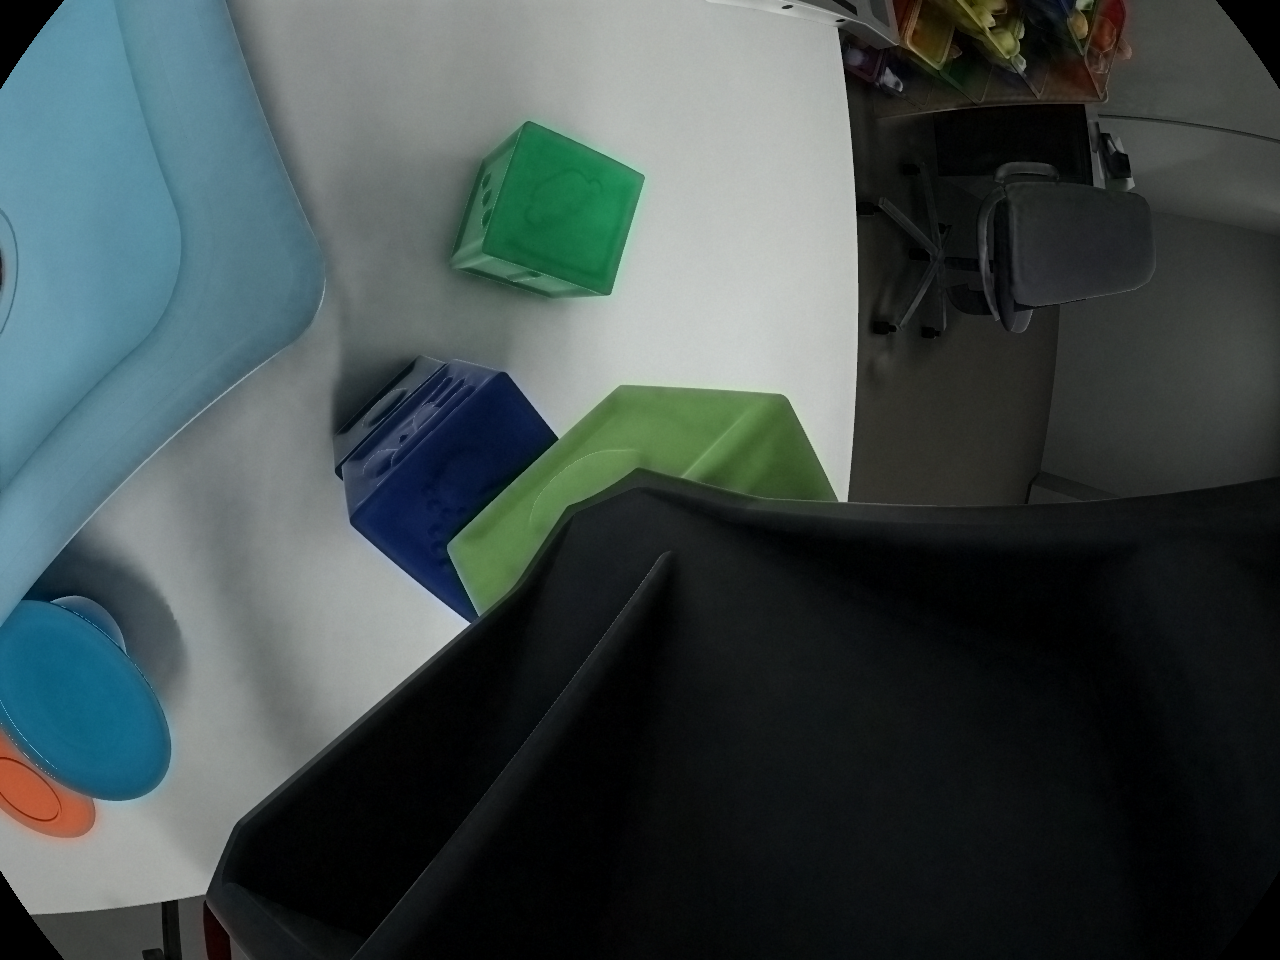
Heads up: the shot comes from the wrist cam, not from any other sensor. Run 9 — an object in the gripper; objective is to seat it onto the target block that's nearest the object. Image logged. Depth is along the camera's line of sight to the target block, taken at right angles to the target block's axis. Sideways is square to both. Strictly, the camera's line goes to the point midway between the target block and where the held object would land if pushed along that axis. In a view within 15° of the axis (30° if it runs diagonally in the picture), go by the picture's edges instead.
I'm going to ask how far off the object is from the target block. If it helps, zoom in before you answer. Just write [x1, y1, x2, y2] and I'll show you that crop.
[310, 220, 850, 760]
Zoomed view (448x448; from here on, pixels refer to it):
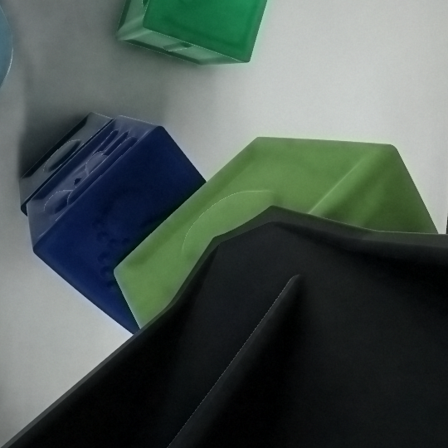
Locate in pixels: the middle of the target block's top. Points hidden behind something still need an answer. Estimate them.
(151, 244)
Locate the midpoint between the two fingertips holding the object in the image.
(306, 286)
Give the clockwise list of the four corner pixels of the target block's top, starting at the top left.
(30, 251), (162, 122), (253, 238), (147, 347)
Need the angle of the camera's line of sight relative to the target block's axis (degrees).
27
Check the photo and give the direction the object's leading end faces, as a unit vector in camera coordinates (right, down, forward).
[-0.48, -0.18, 0.86]
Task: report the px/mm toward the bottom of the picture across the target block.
3.2
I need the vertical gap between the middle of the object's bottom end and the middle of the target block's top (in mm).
24
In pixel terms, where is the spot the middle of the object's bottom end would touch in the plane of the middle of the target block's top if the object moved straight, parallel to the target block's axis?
(207, 240)
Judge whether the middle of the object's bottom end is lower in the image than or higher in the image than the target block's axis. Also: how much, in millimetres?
13 mm higher
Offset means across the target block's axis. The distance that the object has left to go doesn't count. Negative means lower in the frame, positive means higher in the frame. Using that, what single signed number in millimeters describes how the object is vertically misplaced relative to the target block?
+13 mm
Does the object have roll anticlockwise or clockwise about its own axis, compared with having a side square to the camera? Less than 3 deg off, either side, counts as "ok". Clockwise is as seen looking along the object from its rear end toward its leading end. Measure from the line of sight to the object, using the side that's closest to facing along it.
clockwise
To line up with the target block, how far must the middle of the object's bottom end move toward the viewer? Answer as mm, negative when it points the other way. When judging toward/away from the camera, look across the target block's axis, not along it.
15
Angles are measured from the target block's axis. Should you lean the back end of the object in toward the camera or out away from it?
away
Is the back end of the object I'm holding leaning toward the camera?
Yes.
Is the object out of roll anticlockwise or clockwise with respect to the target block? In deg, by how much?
1 deg clockwise
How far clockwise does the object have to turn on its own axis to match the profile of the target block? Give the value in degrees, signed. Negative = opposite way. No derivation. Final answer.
-1
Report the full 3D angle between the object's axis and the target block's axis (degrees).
8
